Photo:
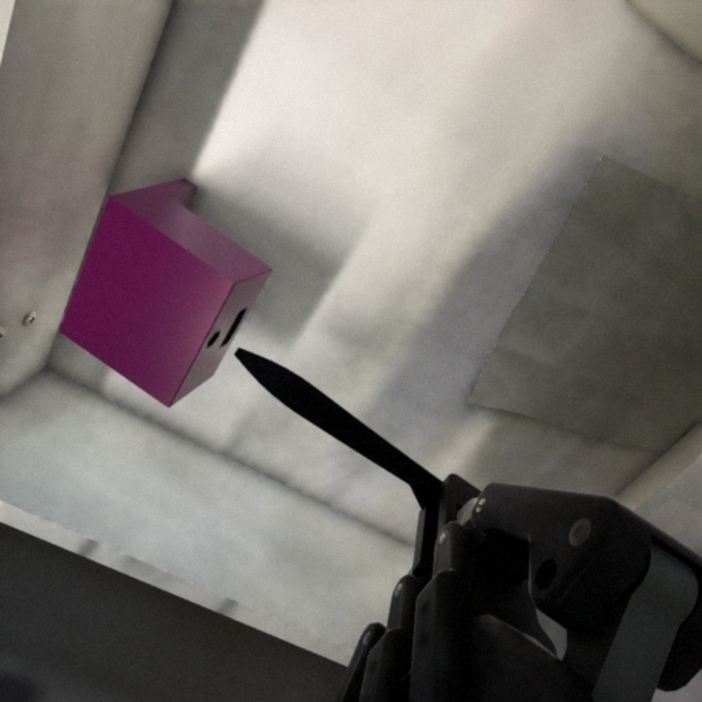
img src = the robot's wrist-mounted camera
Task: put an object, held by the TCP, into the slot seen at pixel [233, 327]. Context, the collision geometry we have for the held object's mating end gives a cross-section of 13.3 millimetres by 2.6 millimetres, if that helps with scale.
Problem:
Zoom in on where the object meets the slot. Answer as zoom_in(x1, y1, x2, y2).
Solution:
zoom_in(170, 310, 330, 470)
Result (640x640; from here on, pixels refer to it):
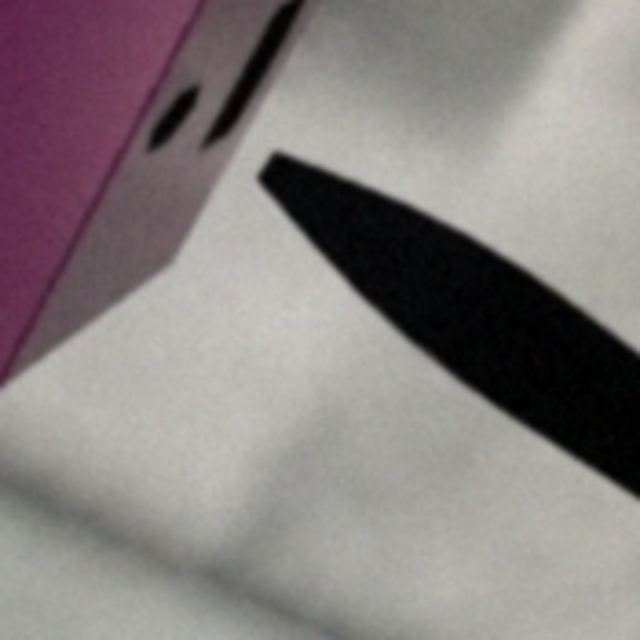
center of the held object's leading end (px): [266, 164]
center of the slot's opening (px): [255, 71]
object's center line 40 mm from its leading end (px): [587, 384]
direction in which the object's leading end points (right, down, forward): [-0.83, -0.56, 0.05]
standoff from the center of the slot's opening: 7 mm
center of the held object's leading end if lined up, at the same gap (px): [309, 108]
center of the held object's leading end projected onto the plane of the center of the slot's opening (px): [212, 126]

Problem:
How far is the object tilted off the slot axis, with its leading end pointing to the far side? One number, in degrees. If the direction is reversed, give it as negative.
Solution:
3

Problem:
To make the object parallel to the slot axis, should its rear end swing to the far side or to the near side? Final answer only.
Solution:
far side

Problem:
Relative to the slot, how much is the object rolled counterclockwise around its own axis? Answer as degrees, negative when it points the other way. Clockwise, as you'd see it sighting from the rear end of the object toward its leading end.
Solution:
-22

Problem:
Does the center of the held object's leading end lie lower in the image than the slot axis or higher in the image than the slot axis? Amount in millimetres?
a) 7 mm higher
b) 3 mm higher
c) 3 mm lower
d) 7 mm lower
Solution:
d

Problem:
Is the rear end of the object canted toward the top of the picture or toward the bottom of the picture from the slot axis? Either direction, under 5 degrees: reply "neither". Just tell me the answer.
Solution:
neither
